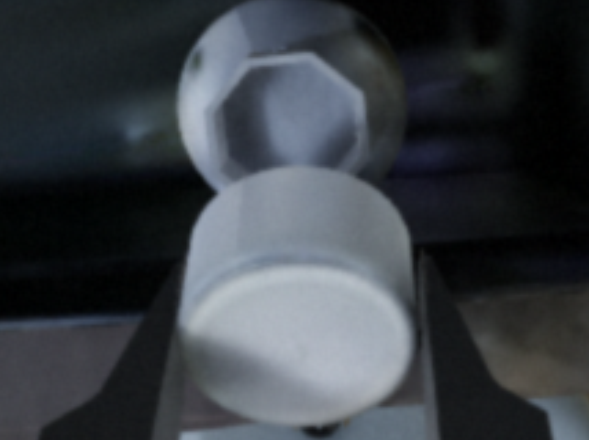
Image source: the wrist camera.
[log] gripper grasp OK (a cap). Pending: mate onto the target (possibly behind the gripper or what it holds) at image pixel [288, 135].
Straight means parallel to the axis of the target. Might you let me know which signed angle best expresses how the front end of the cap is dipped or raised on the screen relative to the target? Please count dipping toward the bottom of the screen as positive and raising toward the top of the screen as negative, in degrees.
-28°

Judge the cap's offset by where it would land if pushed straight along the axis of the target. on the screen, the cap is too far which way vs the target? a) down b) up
a

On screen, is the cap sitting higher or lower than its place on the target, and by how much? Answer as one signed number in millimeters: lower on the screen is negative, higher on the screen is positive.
-15 mm

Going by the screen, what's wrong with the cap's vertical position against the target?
It's low

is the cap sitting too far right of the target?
yes

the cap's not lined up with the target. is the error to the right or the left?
to the right
